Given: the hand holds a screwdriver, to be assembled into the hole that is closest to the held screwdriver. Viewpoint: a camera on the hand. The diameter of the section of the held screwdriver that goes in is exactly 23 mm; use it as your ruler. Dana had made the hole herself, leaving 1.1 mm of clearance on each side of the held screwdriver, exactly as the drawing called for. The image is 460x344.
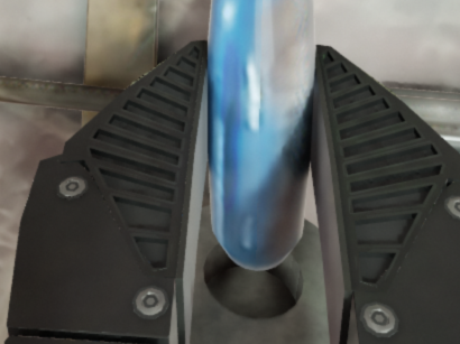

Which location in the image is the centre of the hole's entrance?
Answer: (253, 274)
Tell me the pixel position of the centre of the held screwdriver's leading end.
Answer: (256, 249)
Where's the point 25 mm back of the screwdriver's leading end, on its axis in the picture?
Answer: (258, 170)
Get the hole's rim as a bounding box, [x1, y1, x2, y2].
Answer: [203, 235, 303, 318]
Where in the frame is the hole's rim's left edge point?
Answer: (203, 264)
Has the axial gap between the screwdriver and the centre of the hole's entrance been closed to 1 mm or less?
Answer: no
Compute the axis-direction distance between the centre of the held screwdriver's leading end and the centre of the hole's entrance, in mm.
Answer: 5
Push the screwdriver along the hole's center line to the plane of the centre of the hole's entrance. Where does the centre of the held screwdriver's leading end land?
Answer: (254, 264)
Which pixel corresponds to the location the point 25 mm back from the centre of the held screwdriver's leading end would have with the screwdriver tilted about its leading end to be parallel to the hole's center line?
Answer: (266, 171)
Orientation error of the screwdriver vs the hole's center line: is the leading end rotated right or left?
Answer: right
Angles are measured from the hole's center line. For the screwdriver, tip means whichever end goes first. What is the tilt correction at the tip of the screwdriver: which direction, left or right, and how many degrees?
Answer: Left, 4°
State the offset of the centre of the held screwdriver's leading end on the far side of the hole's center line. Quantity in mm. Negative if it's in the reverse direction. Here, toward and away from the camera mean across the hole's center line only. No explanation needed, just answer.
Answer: 3
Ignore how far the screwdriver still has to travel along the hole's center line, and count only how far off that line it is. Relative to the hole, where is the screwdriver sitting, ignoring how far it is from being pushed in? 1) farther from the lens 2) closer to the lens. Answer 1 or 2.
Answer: 1
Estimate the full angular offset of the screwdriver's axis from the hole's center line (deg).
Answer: 4
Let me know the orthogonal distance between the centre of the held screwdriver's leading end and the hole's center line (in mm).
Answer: 3
